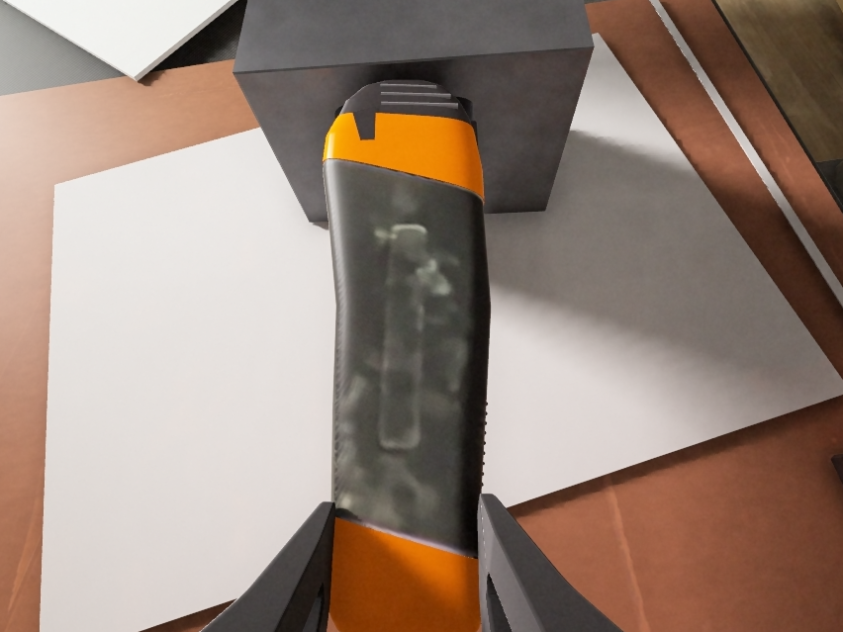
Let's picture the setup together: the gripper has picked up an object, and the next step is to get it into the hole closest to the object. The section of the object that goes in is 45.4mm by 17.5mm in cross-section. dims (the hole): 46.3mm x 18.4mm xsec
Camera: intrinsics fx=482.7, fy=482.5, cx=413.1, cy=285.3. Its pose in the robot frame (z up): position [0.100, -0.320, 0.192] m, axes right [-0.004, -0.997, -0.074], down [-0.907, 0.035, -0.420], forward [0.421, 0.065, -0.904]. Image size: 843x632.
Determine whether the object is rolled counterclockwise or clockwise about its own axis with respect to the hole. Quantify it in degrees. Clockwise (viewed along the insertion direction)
4.1 deg clockwise

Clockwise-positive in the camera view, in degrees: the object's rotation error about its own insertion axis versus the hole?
4.1°

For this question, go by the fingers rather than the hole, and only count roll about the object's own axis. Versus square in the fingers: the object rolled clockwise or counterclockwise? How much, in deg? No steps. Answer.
1.5 deg counterclockwise

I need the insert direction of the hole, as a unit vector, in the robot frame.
[1.00, 0.00, 0.00]

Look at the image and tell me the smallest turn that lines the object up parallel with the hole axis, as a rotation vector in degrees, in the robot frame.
[0, 5, 1]

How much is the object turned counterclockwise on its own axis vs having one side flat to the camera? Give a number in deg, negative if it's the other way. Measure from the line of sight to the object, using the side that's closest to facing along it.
2.1

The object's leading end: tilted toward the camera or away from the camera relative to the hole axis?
Toward

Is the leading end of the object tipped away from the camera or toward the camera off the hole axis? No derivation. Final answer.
Toward

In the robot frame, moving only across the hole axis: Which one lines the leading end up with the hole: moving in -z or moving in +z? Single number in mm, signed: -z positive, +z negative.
13

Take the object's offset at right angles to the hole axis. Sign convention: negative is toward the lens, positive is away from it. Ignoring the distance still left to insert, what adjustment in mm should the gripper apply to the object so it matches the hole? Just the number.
13

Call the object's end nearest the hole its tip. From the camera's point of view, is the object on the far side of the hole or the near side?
The near side

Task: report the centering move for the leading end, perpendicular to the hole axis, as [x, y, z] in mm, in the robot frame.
[0.0, 1.2, -12.8]

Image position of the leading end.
[404, 93]

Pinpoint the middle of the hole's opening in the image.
[404, 119]

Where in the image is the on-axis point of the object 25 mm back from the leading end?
[403, 162]

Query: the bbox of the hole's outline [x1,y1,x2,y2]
[334, 95, 474, 140]

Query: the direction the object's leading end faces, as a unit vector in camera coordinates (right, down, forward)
[0.01, -0.94, 0.34]

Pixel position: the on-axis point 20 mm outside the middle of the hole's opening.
[404, 167]

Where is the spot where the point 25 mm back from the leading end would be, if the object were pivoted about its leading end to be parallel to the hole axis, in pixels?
[404, 157]

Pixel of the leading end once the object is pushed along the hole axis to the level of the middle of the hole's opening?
[404, 88]

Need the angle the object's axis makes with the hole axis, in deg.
4.9
